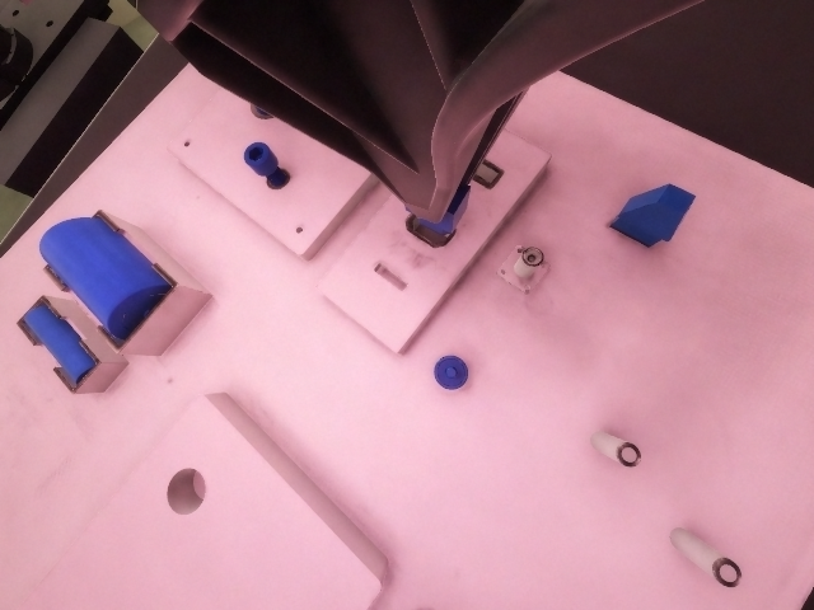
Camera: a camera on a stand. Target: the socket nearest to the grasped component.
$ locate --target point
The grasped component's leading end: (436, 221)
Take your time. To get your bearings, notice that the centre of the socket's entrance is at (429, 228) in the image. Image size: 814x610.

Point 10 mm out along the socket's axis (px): (428, 217)
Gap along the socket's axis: 9 mm
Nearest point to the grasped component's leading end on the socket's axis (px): (428, 219)

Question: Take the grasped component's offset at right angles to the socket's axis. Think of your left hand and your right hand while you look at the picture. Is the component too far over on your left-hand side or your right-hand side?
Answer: It's too far over on the right-hand side.

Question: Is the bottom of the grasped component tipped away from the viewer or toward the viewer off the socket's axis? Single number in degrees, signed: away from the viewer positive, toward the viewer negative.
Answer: 2

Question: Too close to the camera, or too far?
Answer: Too close.

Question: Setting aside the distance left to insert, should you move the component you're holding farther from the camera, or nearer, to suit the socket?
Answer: Farther
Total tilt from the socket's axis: 3°
